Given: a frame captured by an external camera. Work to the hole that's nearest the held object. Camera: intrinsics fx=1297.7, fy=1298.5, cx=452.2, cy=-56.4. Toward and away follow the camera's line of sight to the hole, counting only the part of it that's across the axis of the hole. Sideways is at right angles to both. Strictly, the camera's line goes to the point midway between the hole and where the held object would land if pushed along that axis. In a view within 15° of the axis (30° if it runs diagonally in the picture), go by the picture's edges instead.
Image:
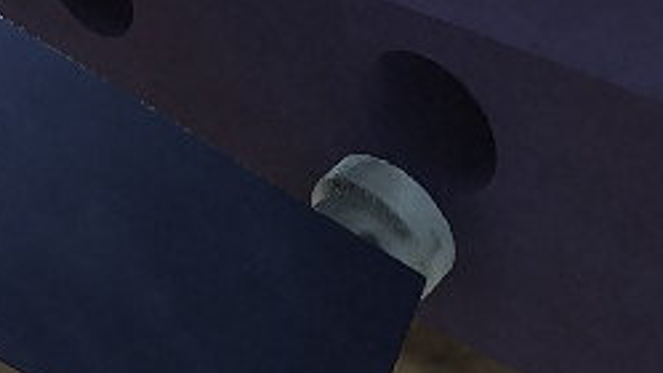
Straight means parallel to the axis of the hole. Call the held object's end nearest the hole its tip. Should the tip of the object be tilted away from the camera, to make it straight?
Yes

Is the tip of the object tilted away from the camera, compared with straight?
No

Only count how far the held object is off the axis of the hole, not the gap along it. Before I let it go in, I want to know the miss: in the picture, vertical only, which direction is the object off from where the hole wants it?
Down

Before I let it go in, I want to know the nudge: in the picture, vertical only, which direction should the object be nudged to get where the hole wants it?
Up

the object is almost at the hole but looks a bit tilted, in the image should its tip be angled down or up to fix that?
its tip should be angled down.

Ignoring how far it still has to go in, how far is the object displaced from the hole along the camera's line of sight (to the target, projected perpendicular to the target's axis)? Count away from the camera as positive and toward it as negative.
+11.8 mm
